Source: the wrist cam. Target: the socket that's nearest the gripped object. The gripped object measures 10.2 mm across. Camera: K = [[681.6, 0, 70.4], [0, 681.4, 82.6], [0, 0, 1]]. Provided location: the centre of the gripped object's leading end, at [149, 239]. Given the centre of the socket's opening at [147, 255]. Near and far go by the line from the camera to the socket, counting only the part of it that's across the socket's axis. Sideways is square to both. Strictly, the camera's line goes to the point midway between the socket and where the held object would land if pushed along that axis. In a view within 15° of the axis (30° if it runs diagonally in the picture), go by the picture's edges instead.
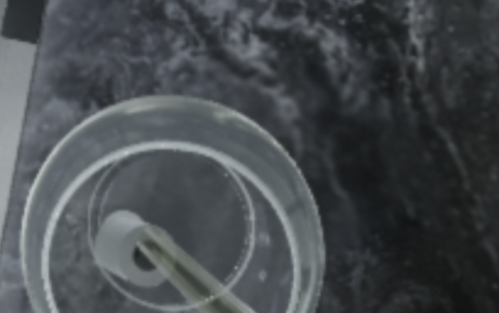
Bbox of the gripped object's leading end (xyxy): [136, 226, 162, 252]
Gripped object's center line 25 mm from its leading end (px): [168, 257]
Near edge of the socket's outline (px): [133, 251]
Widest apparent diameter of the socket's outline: 31 px
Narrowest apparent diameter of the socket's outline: 29 px
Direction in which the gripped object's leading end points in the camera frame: [-0.16, -0.03, 0.99]
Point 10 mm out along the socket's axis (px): [155, 258]
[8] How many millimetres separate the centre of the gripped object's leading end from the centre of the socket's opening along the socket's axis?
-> Hard to tell from this far: roughly 5 to 34 mm. A closer look would help.
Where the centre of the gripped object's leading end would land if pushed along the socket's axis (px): [142, 237]
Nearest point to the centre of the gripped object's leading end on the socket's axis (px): [154, 258]
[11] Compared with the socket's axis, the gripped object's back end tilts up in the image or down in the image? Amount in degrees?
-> 10 deg down
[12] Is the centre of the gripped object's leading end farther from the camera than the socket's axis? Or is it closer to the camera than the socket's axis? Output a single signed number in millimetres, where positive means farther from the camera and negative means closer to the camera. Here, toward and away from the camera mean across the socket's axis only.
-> -4.3
